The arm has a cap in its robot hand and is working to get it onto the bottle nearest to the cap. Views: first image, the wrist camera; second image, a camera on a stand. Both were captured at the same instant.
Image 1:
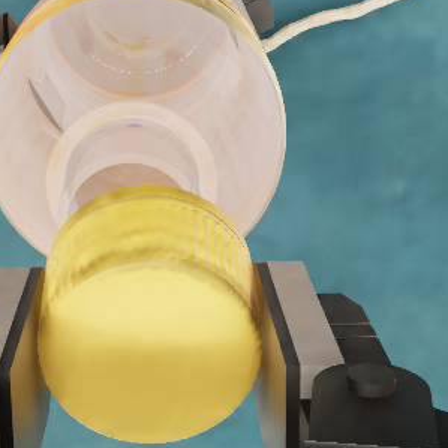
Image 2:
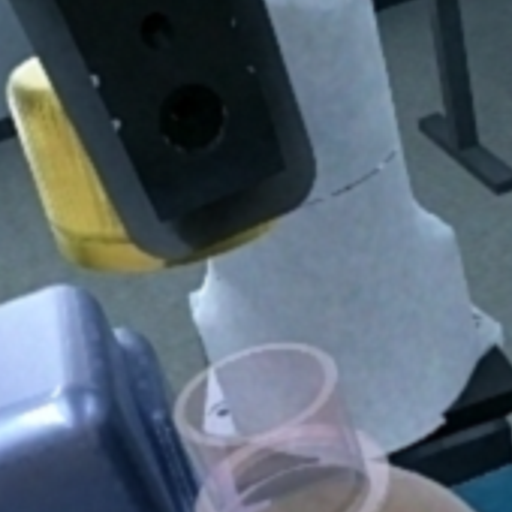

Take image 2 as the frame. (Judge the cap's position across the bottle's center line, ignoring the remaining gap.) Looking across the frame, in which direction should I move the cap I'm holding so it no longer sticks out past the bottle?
To the right.
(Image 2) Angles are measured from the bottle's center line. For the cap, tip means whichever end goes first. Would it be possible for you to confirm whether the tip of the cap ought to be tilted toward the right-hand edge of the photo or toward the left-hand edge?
It ought to be tilted toward the right-hand edge.
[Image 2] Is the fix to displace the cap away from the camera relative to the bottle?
No
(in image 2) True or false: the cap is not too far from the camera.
False
